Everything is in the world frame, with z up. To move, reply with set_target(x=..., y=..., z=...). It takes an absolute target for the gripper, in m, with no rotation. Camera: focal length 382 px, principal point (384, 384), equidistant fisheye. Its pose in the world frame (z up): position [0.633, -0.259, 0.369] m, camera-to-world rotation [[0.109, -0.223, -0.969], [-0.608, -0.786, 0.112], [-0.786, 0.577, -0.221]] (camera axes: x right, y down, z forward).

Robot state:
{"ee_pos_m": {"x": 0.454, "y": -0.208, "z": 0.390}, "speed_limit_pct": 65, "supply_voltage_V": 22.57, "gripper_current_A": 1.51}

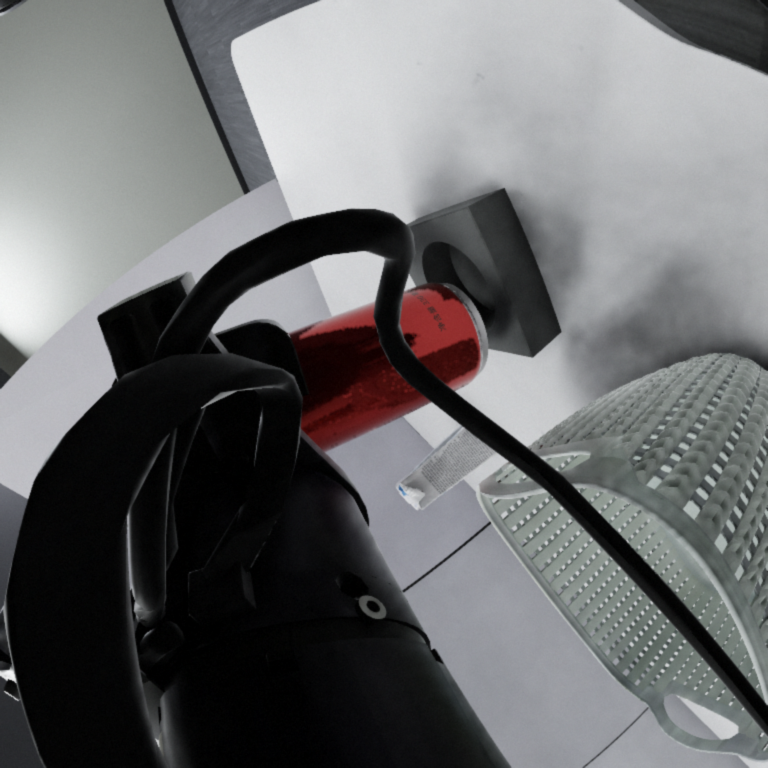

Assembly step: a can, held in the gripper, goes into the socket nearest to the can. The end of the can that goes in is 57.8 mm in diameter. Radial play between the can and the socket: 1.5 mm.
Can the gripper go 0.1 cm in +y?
set_target(x=0.454, y=-0.207, z=0.390)
